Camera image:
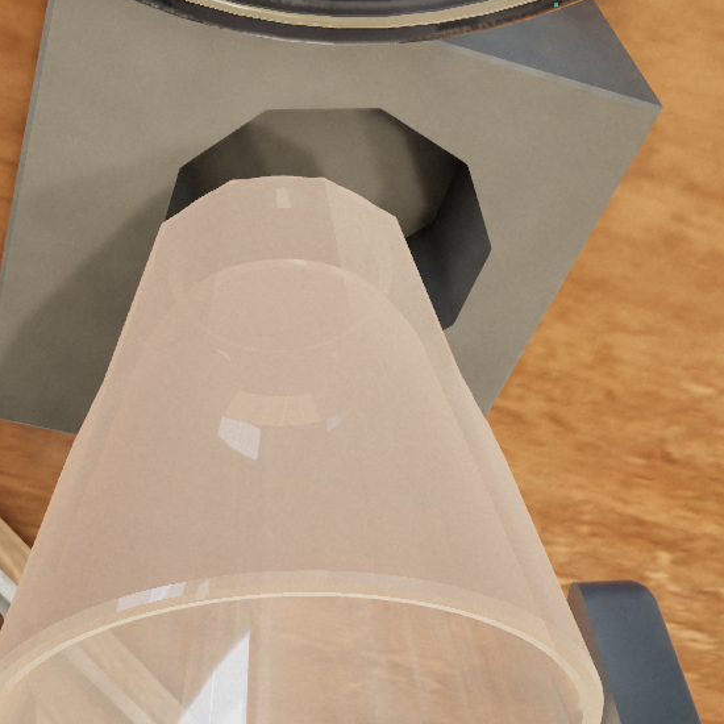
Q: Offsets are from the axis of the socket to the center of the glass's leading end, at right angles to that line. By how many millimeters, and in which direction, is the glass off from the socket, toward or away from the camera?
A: 4.1 mm toward the camera
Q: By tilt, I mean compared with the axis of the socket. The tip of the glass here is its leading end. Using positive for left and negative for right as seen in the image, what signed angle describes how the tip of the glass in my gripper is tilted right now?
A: 1.5°
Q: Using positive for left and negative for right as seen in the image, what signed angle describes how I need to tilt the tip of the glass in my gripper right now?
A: -1.5°
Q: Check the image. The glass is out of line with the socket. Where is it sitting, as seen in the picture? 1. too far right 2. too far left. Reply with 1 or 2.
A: 2
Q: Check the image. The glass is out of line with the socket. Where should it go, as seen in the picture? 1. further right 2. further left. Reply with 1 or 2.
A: 1
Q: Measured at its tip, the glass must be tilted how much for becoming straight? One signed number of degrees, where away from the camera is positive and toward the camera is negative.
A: +6.0°
